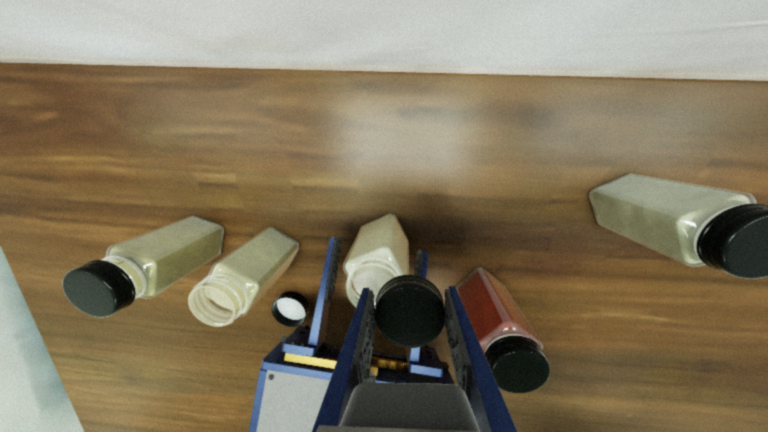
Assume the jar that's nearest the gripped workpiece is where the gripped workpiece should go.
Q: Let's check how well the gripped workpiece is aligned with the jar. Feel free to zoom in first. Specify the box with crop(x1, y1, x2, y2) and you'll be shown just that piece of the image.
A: crop(310, 180, 530, 400)
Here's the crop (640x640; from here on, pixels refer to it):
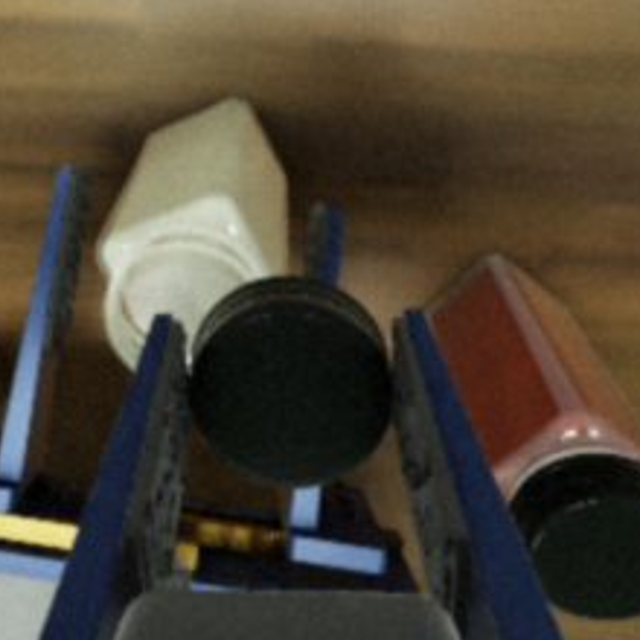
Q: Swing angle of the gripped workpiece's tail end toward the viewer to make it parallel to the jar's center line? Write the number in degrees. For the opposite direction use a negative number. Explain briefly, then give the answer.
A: Leading end at [288, 365]
10 mm back along its center line: [289, 393]
If it were straight, that would be at [289, 398]
The difference has a component of 4.9 px toward the viewer
At about 4.19 px/mm, that's 4.9 / 4.19 = 1.2 mm
Its tail end leans asin(1.2 / 10) = 7° that way, so its leading end points away from the viewer
Answer: -7
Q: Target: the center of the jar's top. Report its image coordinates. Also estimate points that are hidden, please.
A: [181, 328]
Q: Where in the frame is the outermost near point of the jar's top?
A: [186, 258]
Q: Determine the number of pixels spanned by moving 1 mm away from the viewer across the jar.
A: 3.8
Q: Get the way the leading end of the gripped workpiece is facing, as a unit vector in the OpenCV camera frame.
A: [0.08, -0.19, 0.98]
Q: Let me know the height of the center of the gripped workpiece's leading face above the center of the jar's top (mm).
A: 10.5 mm
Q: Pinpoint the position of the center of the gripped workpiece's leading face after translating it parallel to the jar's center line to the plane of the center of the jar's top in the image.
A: [288, 335]
